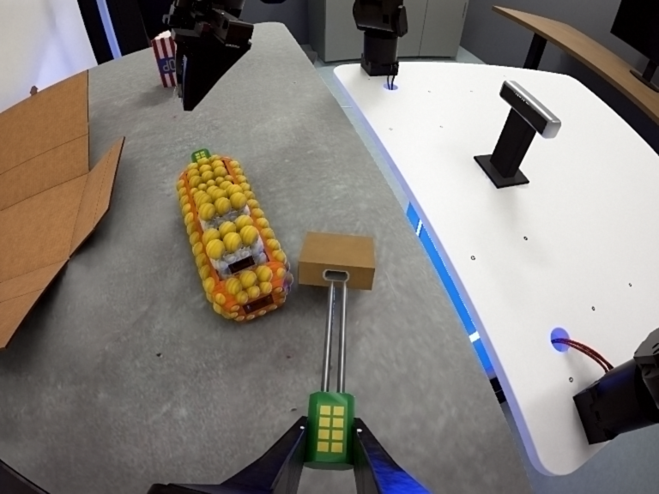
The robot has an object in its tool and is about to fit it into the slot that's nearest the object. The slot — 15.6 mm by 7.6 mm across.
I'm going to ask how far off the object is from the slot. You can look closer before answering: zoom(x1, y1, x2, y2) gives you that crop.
zoom(270, 230, 370, 330)
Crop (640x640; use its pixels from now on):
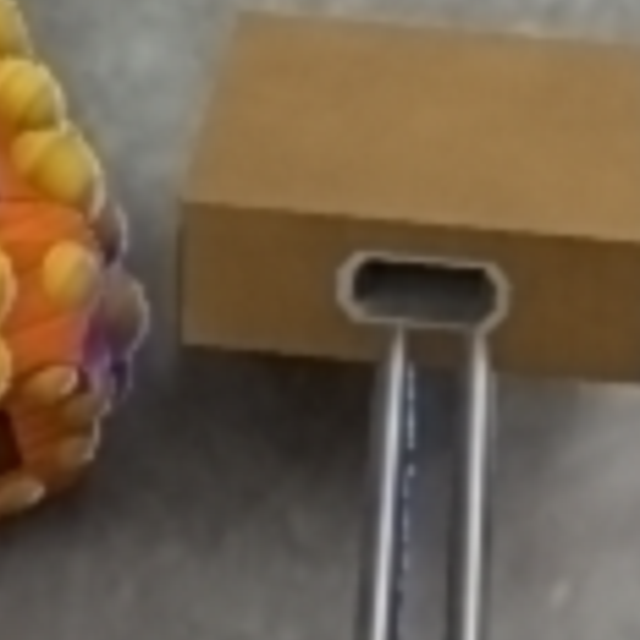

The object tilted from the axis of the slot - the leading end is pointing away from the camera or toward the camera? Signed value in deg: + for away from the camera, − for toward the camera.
-10

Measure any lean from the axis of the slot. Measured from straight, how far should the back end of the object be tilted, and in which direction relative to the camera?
10°, toward the camera

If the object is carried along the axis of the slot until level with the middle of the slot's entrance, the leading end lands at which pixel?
(443, 264)

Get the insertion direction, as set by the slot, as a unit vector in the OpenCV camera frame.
[0.08, -0.48, 0.87]

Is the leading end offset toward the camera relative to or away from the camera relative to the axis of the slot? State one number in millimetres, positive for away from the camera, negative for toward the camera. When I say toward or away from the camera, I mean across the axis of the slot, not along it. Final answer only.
-4.0

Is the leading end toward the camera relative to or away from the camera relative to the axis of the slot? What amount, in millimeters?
Toward, 4.0 mm

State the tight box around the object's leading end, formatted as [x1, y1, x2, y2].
[386, 321, 487, 342]

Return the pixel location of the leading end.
(436, 331)

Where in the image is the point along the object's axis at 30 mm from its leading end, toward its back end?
(426, 560)

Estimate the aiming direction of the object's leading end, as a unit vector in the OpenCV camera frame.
[0.05, -0.63, 0.78]

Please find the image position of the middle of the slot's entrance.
(423, 292)

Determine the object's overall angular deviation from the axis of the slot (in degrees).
10 deg
